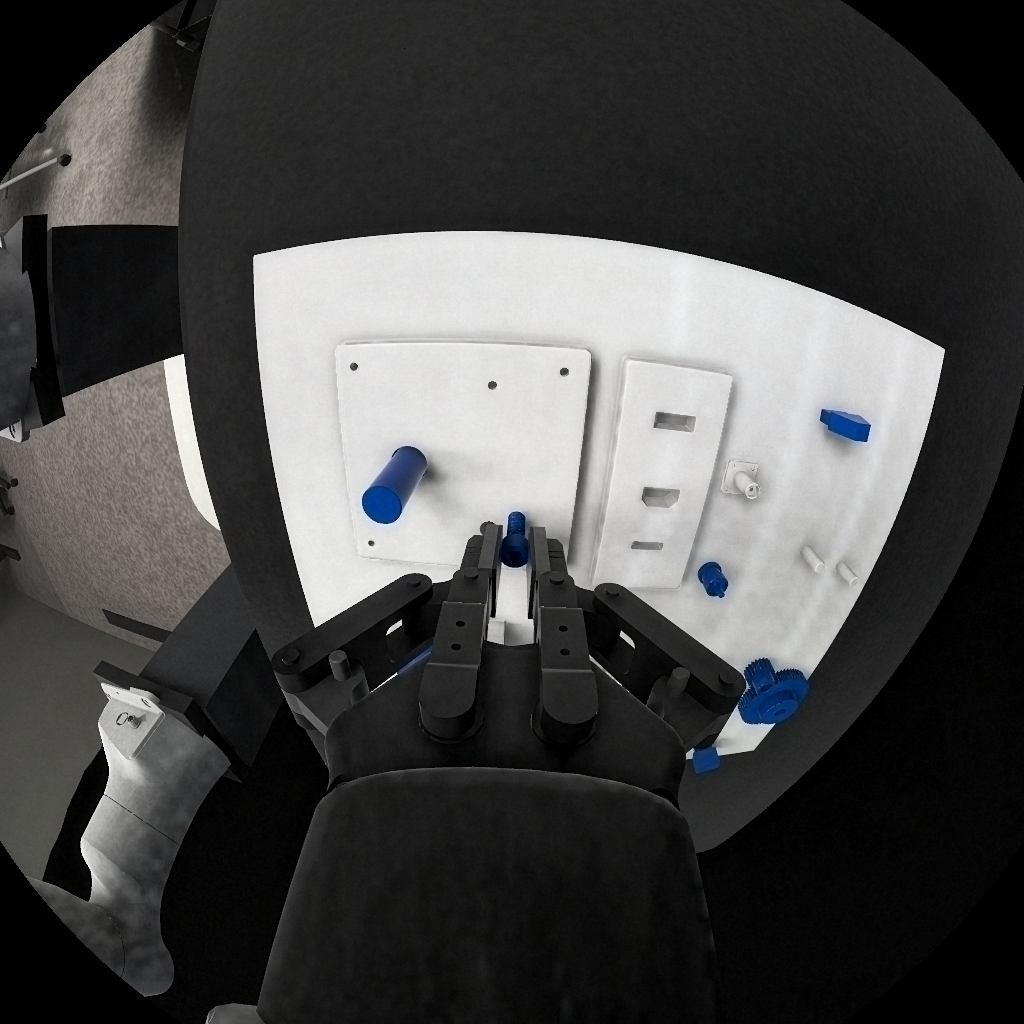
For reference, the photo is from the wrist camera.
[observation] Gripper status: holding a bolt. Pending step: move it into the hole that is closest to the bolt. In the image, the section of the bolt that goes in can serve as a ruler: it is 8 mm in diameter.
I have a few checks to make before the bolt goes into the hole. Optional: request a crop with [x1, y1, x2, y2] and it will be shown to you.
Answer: [470, 480, 580, 590]
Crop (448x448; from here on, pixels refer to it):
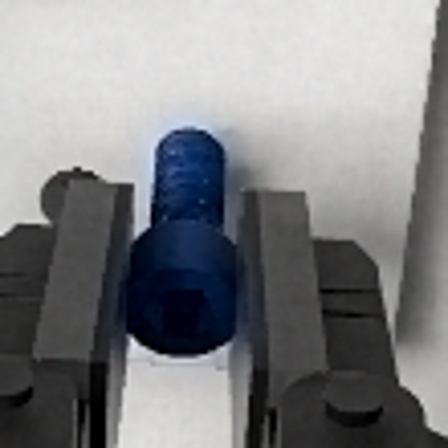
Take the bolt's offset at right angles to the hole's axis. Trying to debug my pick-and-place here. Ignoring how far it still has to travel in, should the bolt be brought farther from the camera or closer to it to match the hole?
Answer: Farther
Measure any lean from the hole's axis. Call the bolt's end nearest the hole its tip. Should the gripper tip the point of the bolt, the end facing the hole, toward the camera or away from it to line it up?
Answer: Away from it
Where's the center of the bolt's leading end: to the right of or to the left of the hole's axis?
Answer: Right
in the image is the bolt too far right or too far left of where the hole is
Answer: too far right
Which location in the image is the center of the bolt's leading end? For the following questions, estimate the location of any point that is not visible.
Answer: (191,154)
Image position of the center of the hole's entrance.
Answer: (78,202)
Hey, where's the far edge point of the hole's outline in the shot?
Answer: (74,234)
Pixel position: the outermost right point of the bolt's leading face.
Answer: (226,159)
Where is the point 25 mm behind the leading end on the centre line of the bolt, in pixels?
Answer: (181,294)
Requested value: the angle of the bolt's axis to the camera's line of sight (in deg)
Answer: 35.5°
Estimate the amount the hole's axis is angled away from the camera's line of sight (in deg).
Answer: 31.4°
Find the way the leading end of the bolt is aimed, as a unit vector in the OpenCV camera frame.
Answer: [0.05, -0.57, 0.82]
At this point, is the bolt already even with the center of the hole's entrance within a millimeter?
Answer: Yes
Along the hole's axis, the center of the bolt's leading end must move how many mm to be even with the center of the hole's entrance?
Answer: 1 mm
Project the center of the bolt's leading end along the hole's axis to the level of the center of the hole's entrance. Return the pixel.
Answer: (191,151)
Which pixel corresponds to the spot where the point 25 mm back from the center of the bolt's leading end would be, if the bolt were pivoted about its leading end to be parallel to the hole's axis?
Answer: (183,273)
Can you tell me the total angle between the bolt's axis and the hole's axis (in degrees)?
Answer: 6.1°
